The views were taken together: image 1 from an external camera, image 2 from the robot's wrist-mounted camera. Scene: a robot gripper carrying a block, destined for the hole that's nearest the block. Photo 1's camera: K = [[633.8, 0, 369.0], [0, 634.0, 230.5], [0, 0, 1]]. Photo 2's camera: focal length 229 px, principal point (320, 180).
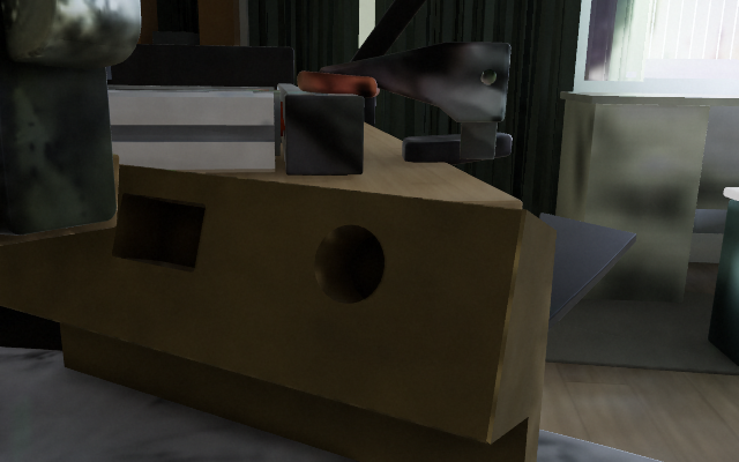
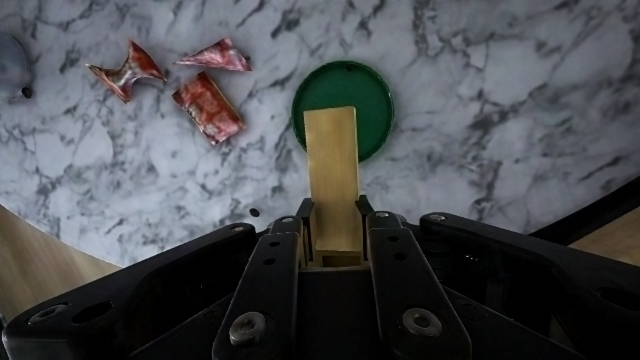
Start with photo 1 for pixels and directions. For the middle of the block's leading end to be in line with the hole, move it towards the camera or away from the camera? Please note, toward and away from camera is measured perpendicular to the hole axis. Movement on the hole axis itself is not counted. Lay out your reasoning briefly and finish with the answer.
Photo 1: leading end at (75, 180), hole at (156, 231)
Photo 2: leading end at (339, 244), hole at (340, 264)
Let g be the gap along the axis, d the offset away from photo 1's camera, and s the offset downward in photo 1
s ≈ -7.6 mm
In photo 1 it looks 17.4 mm out along the axis: 0.7 g + 0.71 d + 0.02 s = 17.4
In photo 2 it looks 0.6 mm across the axis (right is positive): 0.99 d + 0.13 s = 0.6
Solving: g = 23.4 mm, d = 1.6 mm
Answer: Towards
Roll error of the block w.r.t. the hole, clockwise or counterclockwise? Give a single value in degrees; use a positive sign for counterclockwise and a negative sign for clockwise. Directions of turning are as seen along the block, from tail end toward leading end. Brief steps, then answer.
Across its leading end, its midline runs from (73, 215) to (76, 144)
Matched to the hole, that would run from (76, 215) to (74, 144)
So it's rolled about 5° clockwise
Answer: -5
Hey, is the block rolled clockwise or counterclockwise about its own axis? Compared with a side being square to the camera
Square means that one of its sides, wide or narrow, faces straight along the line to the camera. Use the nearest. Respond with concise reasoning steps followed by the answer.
Across its leading end, its midline runs from (73, 215) to (76, 144)
Square to the camera, that would run from (79, 215) to (70, 144)
So it's rolled about 13° clockwise
Answer: Clockwise
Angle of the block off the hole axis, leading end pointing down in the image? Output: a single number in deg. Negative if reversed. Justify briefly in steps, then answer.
Leading end at (75, 180)
10 mm back along its center line: (30, 183)
If it were straight, that would be at (30, 170)
The difference has a component of 12.9 px down in the image
At about 5.25 px/mm, that's 12.9 / 5.25 = 2.5 mm
Its tail end leans asin(2.5 / 10) = 14° that way, so its leading end points up in the image
Answer: -14
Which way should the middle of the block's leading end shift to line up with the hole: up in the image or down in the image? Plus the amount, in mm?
7.6 mm down
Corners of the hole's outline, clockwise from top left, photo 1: (123, 192), (206, 204), (193, 272), (111, 256)
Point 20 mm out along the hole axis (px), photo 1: (86, 220)
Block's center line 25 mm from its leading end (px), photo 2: (336, 203)
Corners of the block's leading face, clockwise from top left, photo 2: (321, 238), (362, 239), (360, 251), (315, 250)
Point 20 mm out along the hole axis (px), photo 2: (338, 240)
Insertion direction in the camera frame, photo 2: [0.10, 0.90, 0.42]
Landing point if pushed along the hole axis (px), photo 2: (341, 273)
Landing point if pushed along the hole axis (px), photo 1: (158, 198)
